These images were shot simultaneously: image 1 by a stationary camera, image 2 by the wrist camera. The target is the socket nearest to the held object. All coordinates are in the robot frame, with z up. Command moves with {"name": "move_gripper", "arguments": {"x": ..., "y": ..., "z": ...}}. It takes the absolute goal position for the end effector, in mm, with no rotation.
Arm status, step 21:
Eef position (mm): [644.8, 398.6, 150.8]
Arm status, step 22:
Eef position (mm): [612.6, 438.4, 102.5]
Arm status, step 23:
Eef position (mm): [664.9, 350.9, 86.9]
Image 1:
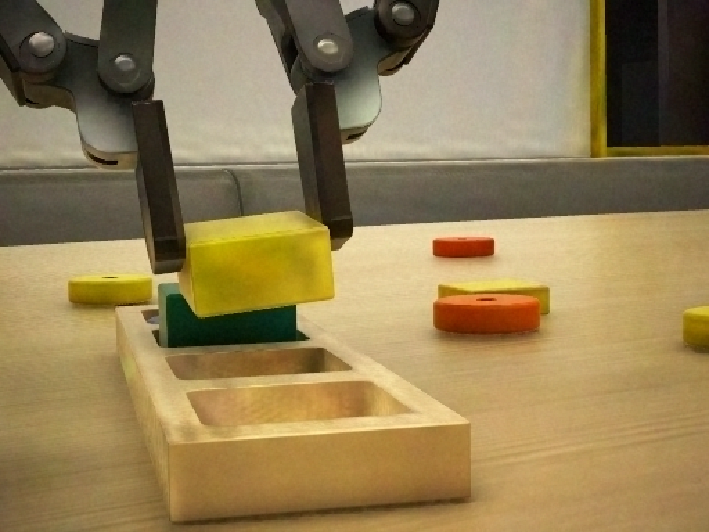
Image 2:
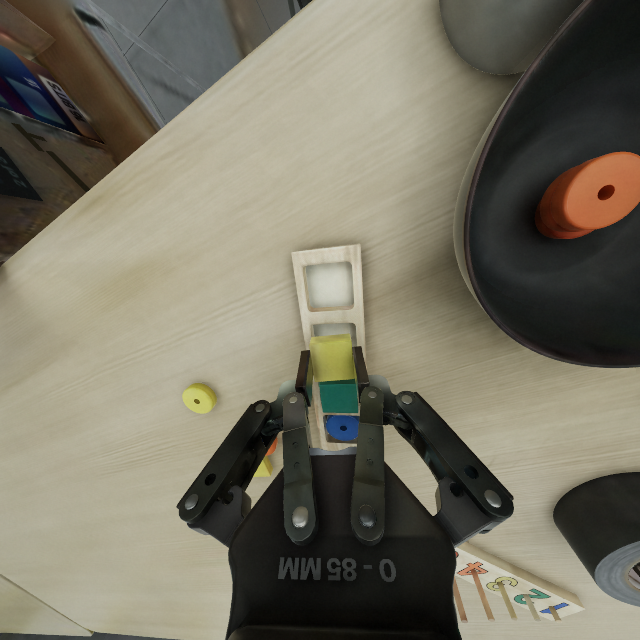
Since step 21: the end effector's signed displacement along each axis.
[20.1, -47.7, -63.9]
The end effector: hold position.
{"name": "move_gripper", "arguments": {"x": 664.9, "y": 350.9, "z": 86.9}}
